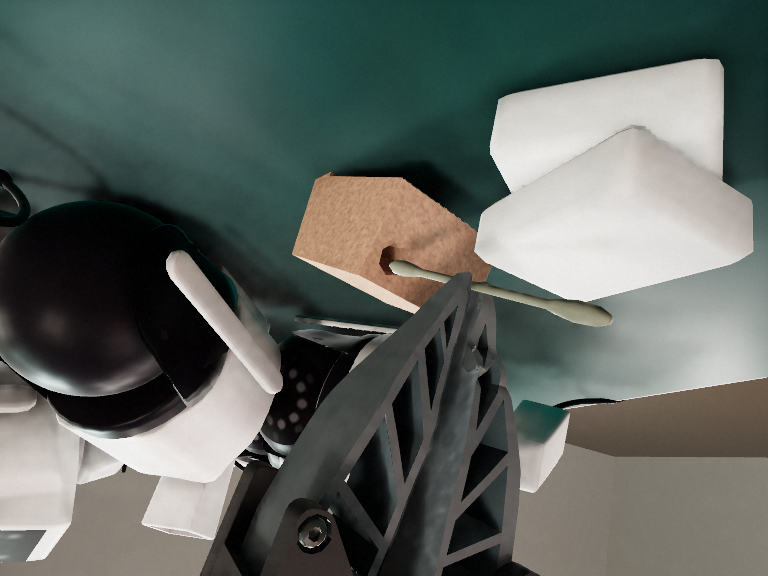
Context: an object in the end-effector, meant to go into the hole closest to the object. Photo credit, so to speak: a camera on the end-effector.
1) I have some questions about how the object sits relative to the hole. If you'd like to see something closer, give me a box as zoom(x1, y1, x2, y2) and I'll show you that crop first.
zoom(310, 180, 450, 320)
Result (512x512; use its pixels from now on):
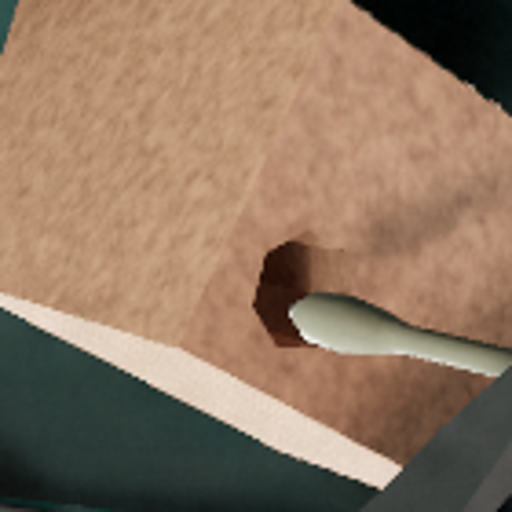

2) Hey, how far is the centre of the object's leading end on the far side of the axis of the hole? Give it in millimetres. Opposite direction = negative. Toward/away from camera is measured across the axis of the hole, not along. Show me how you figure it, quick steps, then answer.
Leading end at (299, 312), hole at (303, 291)
Gap along the axis ≈ 8.4 mm
Pushed straight in, it lands at (243, 297)
Its miss has a component of 57.0 px toward the camera
Scale that way ≈ 9.88 px/mm
Offset = 57.0 / 9.88 = 5.8 mm
Answer: -5.8

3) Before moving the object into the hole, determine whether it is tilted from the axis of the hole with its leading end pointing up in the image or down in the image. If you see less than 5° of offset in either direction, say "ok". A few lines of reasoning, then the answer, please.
Leading end at (299, 312)
20 mm back along its center line: (457, 352)
If it were straight, that would be at (456, 352)
The difference has a component of 1.0 px up in the image
At about 14.08 px/mm, that's 1.0 / 14.08 = 0.1 mm
Its tail end leans asin(0.1 / 20) = 0° that way
Answer: ok

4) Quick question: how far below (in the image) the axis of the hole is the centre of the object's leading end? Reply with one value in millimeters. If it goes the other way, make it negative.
1.7
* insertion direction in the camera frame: [-0.54, -0.18, 0.82]
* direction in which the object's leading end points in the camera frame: [-0.55, -0.18, 0.82]
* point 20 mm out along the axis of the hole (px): (449, 327)
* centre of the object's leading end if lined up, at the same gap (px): (361, 305)
